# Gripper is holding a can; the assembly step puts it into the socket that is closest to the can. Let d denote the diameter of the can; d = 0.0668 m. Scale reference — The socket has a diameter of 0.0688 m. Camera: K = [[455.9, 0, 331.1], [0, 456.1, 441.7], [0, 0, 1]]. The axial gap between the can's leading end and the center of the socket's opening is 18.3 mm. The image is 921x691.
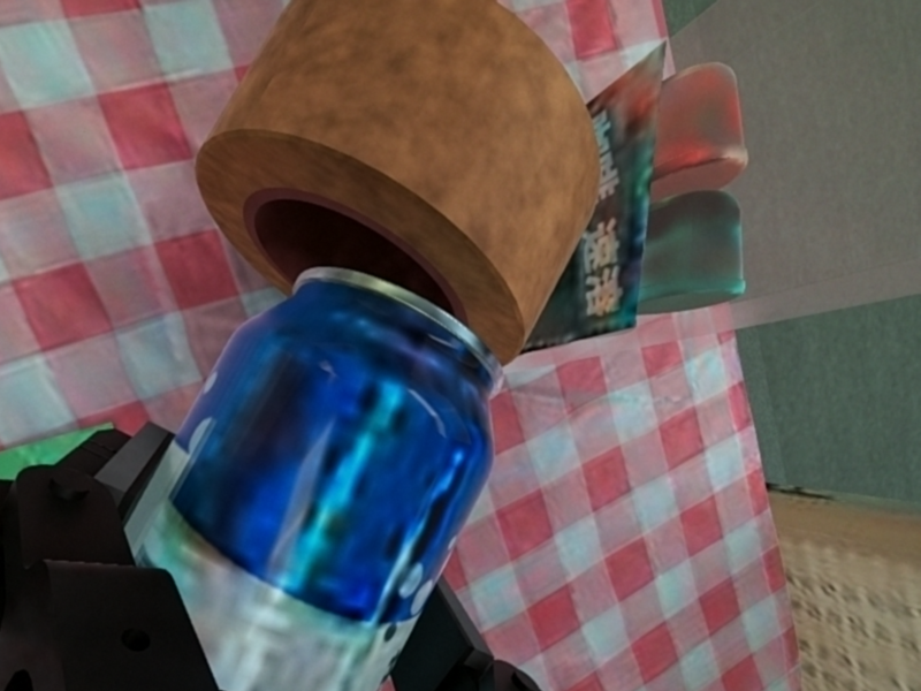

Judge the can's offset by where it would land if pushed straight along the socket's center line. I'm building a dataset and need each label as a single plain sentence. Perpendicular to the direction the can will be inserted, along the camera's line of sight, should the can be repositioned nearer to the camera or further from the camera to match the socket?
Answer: It should be repositioned further from the camera.
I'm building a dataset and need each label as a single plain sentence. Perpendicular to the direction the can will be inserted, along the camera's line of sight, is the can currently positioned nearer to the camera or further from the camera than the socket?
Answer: It is positioned nearer to the camera.
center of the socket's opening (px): (352, 283)
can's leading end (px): (396, 337)
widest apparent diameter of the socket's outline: 231 px
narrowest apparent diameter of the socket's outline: 91 px
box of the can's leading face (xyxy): [298, 265, 504, 392]
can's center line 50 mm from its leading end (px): (297, 522)
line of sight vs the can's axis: 72°
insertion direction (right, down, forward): [0.48, -0.87, 0.06]
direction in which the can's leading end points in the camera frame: [0.47, -0.88, 0.06]
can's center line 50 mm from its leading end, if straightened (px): (295, 521)
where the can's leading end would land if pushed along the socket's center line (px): (431, 272)
